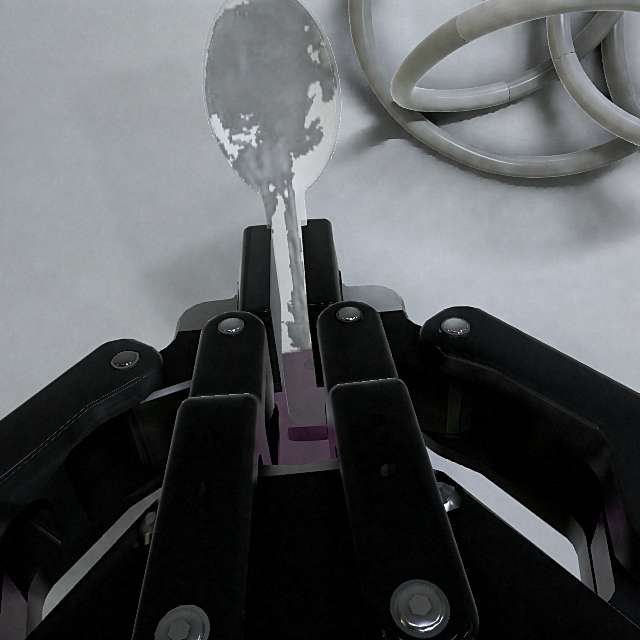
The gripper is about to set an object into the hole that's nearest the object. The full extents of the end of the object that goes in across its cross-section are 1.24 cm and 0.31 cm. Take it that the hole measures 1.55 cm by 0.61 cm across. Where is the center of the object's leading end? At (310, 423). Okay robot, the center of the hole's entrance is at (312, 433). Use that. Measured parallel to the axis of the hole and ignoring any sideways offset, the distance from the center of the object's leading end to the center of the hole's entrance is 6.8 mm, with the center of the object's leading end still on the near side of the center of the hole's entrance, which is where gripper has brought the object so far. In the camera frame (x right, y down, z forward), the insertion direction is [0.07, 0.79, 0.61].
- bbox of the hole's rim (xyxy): [287, 425, 337, 441]
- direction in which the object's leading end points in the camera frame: [0.07, 0.78, 0.62]
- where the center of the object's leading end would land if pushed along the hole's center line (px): (312, 438)
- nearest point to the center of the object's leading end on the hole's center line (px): (310, 418)
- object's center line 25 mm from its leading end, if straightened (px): (303, 360)

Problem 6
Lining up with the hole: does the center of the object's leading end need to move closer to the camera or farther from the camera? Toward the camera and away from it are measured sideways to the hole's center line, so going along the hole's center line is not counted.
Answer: farther

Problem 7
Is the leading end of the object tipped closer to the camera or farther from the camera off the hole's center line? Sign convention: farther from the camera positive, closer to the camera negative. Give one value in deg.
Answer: 1

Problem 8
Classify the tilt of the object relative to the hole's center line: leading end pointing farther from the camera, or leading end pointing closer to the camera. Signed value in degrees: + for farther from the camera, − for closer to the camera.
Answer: 1
